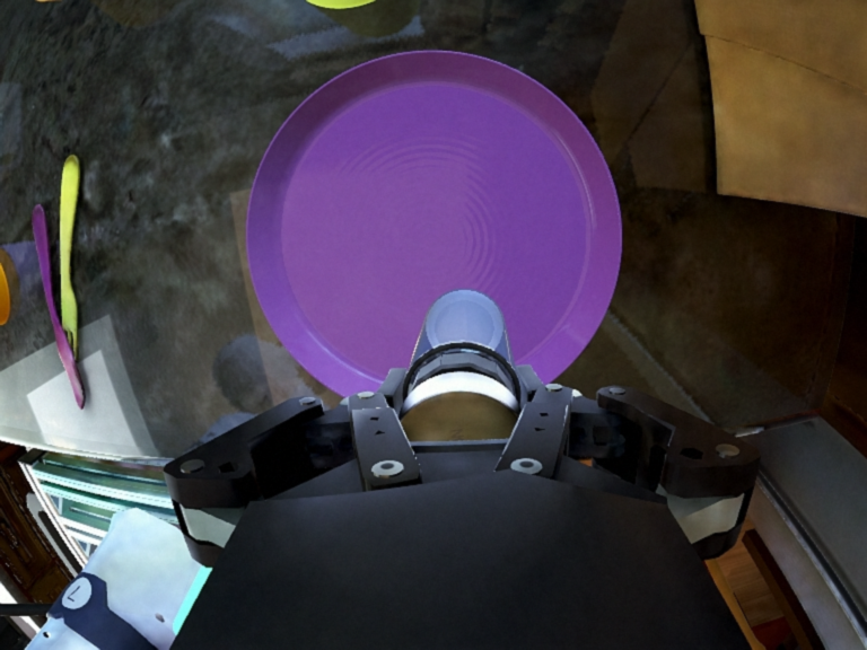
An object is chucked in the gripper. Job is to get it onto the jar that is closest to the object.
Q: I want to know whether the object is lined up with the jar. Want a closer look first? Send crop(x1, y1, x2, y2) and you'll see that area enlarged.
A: crop(360, 330, 590, 560)
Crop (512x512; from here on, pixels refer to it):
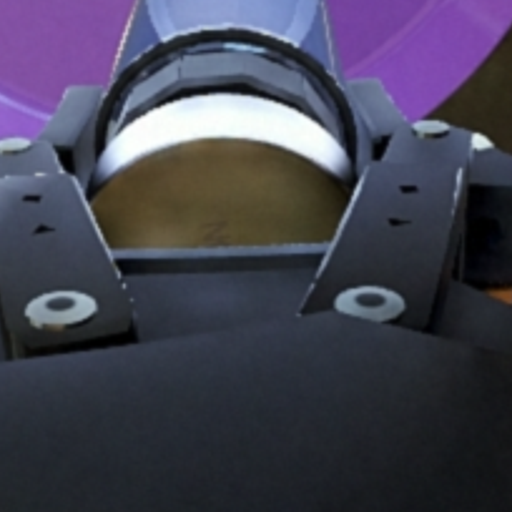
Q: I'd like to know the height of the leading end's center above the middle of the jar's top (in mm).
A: 1 mm
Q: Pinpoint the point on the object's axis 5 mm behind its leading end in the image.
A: (223, 237)
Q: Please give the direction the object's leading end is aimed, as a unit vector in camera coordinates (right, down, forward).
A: [0.06, -0.33, 0.94]
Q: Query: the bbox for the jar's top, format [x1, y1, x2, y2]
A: [104, 73, 344, 280]
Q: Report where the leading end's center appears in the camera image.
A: (223, 219)
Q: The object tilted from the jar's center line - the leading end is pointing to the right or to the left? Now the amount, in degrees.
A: Left, 1°
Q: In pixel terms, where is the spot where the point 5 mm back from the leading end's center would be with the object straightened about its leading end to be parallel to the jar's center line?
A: (223, 237)
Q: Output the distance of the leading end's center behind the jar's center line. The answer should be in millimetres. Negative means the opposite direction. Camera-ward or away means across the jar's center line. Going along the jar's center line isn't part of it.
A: +6
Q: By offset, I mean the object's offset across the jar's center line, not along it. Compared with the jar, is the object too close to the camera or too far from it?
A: Too far
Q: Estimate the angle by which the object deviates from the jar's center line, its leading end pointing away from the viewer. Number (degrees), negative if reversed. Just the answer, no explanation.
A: 0
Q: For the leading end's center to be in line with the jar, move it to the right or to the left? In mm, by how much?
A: 0 mm
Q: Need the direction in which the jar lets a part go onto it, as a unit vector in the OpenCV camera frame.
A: [0.08, -0.33, 0.94]
